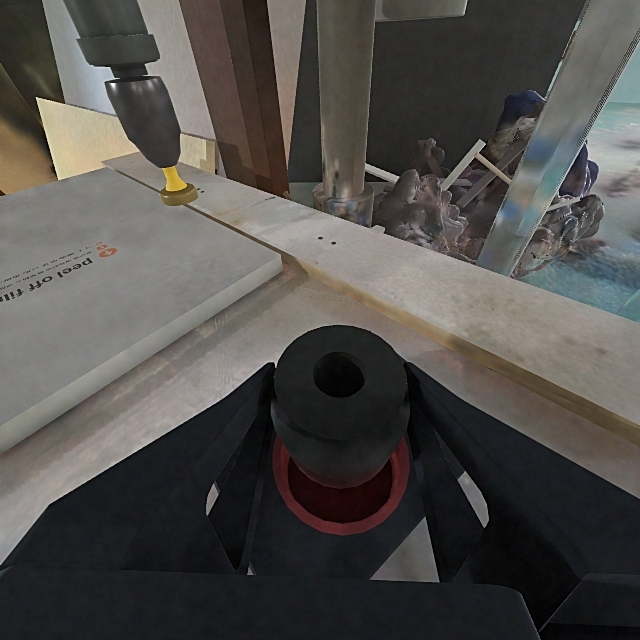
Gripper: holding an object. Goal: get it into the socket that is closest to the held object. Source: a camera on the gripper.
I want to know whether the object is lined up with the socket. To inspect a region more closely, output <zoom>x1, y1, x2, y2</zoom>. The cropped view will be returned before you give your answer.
<zoom>180, 310, 460, 590</zoom>
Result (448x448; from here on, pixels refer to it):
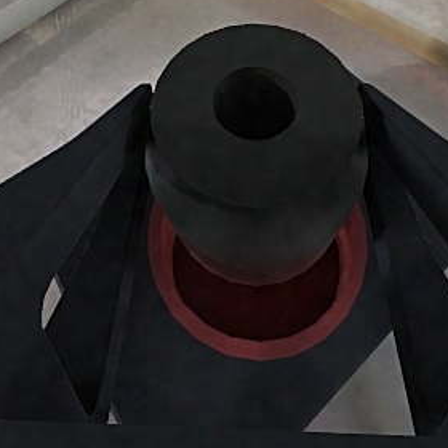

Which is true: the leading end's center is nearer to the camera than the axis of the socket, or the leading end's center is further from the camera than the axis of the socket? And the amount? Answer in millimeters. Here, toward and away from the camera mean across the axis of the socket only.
9 mm further

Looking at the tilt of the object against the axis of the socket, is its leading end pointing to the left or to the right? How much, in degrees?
0°
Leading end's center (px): x=254, y=189
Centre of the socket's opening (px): x=255, y=224
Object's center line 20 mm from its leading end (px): x=254, y=157
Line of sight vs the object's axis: 22°
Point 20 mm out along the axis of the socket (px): x=256, y=195
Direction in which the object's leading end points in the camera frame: [0.05, 0.69, 0.72]
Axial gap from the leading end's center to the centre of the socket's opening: 1 mm
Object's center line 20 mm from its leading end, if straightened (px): x=254, y=157
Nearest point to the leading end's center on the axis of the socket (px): x=255, y=223
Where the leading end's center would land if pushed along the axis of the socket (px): x=254, y=191
